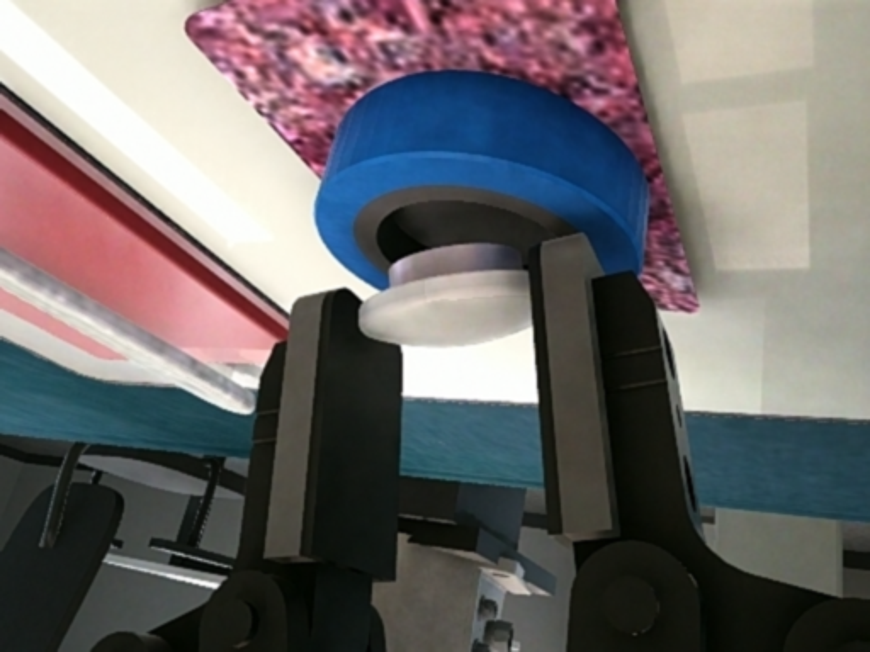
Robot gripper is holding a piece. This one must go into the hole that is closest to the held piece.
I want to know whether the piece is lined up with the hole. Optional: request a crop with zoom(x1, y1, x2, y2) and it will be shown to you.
zoom(280, 20, 740, 480)
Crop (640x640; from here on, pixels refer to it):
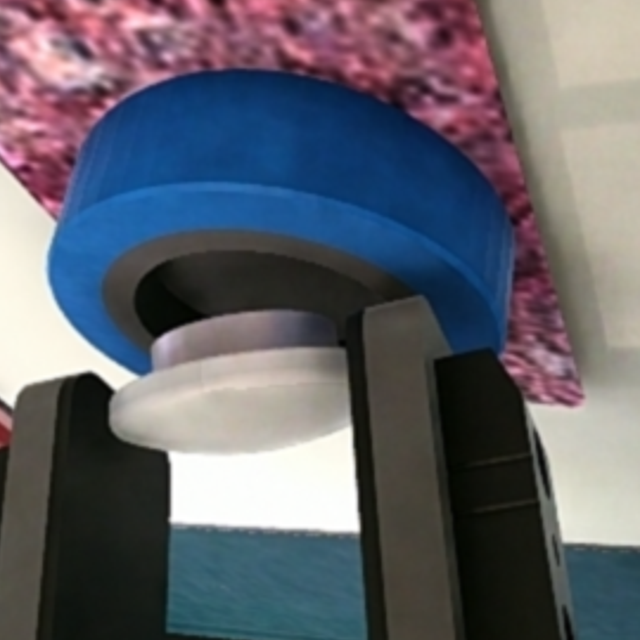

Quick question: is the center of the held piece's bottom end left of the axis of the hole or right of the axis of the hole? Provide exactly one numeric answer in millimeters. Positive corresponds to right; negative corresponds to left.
-2.4

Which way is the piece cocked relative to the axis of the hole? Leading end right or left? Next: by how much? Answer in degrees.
19° left

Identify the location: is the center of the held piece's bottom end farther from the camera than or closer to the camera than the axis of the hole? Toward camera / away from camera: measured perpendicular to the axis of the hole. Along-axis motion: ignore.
closer

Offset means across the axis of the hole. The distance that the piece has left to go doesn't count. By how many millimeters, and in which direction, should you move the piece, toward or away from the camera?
4.9 mm away from the camera

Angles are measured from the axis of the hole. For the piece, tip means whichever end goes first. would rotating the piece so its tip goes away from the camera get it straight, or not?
yes

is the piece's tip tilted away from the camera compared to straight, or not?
no
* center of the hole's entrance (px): (269,328)
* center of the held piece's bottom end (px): (243,340)
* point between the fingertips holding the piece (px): (247,440)
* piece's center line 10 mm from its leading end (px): (255,434)
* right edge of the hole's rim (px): (405,356)
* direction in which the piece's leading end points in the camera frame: [-0.12, -0.97, 0.20]
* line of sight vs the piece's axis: 74°
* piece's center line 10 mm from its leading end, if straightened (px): (224,427)
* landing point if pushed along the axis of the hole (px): (251,302)
